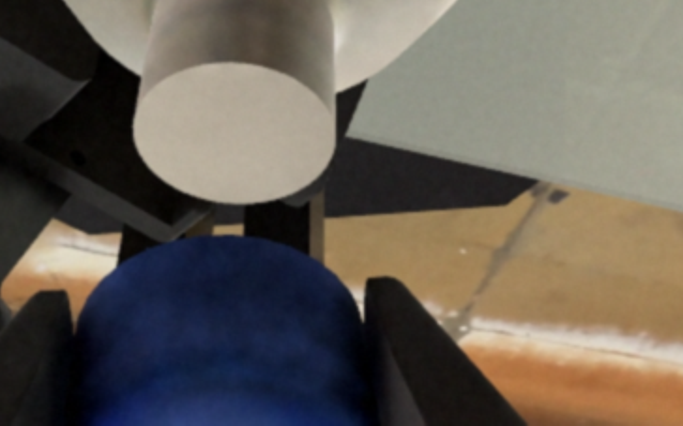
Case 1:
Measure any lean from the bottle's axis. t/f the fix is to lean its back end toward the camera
false
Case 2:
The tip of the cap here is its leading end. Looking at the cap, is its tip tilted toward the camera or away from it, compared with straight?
away
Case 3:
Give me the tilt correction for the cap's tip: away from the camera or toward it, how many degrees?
Toward the camera, 11.2°
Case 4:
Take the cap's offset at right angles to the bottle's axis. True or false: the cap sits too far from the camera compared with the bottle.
False
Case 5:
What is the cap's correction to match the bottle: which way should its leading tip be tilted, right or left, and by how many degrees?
Right, 4.5 degrees
